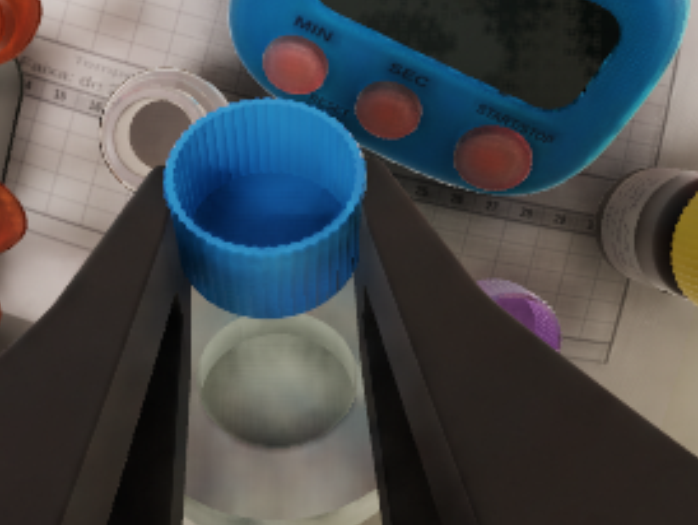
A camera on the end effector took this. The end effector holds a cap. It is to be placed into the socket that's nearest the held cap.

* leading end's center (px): x=269, y=244
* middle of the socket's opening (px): x=276, y=376
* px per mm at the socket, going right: 6.7
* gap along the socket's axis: 40.6 mm
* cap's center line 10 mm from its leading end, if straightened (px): x=267, y=194
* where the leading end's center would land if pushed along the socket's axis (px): x=276, y=387

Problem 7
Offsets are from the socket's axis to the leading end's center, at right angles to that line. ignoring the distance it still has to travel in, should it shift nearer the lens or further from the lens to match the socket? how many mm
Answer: further from the lens, 1.7 mm

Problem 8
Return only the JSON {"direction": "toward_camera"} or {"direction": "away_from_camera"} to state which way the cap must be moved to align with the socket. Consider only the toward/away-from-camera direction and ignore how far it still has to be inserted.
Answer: {"direction": "away_from_camera"}
